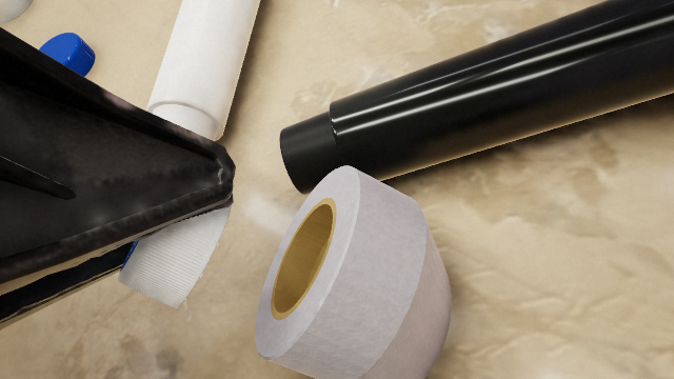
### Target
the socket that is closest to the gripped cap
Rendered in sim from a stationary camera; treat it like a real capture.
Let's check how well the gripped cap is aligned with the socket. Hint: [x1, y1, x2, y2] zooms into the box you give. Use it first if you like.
[120, 99, 400, 379]
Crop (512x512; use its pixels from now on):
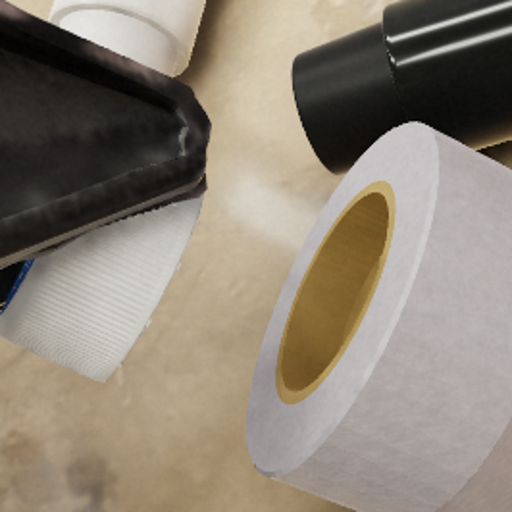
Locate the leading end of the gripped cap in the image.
[153, 278]
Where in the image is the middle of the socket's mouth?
[332, 289]
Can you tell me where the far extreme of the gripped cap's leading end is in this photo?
[141, 269]
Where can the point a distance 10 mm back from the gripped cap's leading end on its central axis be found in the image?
[84, 245]
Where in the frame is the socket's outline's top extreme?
[376, 192]
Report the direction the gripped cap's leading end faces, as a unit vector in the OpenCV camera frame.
[0.84, 0.46, 0.30]
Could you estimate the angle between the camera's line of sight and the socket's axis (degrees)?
73 deg
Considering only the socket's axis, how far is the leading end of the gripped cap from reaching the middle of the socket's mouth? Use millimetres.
25 mm
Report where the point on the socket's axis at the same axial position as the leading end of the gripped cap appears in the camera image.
[178, 219]
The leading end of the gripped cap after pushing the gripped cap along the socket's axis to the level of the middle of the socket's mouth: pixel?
[313, 346]
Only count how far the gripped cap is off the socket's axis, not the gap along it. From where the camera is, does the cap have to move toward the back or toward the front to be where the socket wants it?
back
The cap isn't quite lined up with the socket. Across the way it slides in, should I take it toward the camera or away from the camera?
away
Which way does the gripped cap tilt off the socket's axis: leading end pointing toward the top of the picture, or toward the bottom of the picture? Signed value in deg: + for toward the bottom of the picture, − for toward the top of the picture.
+2
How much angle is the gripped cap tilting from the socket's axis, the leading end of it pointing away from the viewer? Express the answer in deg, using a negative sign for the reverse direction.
0
